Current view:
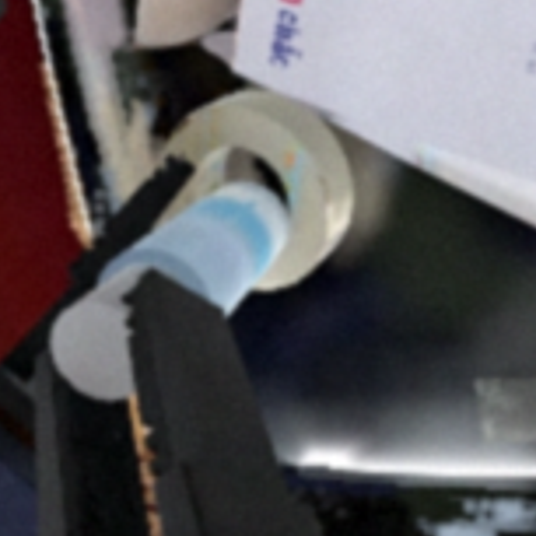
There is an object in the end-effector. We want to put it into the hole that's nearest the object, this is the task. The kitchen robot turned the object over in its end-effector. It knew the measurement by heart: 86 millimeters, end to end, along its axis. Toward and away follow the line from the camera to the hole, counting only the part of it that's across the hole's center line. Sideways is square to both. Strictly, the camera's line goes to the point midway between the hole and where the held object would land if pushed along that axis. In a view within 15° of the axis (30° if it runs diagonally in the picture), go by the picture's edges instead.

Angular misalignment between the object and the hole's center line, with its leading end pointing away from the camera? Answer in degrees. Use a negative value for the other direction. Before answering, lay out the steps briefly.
If it were straight, the object would be seen about 35° from end-on
It's seen about 20° from end-on
Its tail end leans 35 - 20 = 15° toward the camera, so its leading end points away from the camera
Answer: 15
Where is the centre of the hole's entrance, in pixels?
[240, 200]
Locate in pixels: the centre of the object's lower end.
[245, 223]
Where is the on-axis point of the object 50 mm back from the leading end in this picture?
[176, 285]
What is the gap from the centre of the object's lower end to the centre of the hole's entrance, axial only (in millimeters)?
5.5 mm
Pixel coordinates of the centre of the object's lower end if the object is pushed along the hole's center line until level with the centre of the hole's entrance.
[255, 215]
